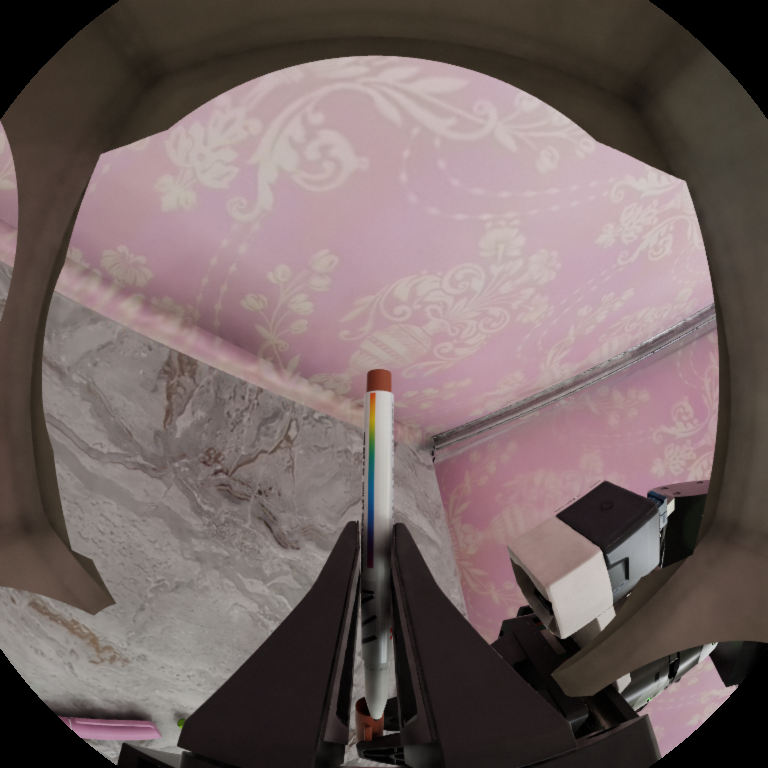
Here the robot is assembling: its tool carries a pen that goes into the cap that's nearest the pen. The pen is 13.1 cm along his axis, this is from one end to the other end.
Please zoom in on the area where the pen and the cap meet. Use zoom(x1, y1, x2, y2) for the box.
zoom(300, 638, 430, 768)
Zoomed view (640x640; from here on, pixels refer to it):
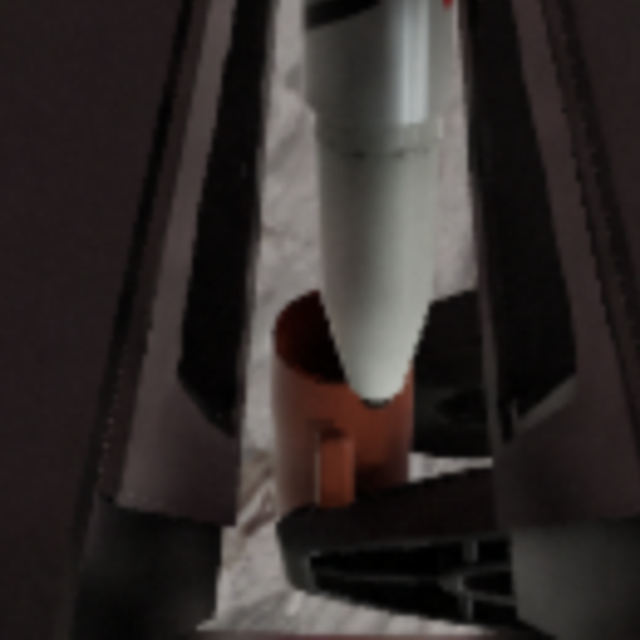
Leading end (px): [376, 407]
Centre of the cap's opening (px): [340, 334]
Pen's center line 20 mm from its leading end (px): [376, 221]
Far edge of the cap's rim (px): [341, 291]
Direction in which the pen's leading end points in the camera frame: [-0.01, 0.95, -0.31]
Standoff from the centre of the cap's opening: 2.9 mm
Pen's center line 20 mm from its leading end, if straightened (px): [378, 283]
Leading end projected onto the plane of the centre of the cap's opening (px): [375, 423]

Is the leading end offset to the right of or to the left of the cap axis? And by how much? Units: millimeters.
Right, 2.7 mm

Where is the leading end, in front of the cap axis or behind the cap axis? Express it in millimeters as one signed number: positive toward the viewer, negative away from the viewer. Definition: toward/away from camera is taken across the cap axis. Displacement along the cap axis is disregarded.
9.2

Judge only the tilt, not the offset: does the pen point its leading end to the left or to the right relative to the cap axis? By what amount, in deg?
0 deg

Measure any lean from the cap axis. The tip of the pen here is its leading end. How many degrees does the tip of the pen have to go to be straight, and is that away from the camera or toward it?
20°, away from the camera

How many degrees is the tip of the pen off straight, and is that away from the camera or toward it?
20°, toward the camera
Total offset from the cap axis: 9.6 mm
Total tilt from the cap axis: 20 deg
